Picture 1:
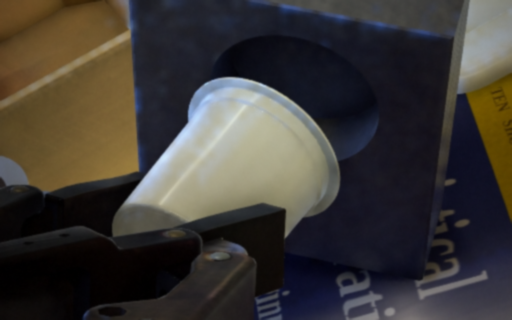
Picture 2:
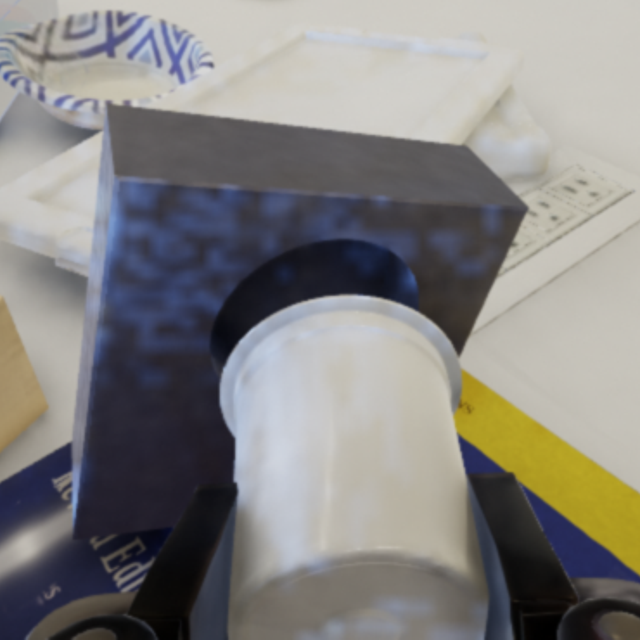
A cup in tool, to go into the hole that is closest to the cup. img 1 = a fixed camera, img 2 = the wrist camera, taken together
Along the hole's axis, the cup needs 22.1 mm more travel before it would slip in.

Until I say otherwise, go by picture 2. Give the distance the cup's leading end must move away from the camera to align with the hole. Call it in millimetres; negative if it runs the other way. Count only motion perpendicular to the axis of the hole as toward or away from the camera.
4.0
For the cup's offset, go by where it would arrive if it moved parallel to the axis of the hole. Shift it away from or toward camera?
Away
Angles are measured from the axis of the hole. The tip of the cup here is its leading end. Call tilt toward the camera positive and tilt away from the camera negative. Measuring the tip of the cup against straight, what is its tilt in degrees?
-9°
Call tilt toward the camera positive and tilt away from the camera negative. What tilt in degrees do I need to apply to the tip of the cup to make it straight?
+9°
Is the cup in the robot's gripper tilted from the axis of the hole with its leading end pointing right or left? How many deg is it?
13° right
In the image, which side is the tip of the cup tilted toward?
Right
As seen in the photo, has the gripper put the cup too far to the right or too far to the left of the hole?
It has put it too far to the left.
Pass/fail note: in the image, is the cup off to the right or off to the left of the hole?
Off to the left
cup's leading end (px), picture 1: (263, 148)
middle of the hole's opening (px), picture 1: (293, 101)
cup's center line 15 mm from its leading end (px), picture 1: (235, 182)
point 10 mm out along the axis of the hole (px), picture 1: (284, 126)
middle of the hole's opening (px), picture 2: (319, 330)
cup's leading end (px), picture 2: (342, 393)
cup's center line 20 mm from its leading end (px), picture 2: (348, 477)
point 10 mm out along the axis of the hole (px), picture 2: (332, 361)
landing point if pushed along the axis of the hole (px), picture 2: (310, 320)
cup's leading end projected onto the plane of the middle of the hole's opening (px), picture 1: (283, 92)
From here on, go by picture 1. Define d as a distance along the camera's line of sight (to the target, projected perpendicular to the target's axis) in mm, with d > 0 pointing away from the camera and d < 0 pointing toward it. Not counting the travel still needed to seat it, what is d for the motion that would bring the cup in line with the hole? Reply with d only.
2.2
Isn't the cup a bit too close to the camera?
Yes
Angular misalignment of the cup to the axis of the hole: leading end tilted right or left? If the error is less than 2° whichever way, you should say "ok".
right
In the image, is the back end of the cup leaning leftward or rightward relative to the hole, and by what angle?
Leftward, 15°
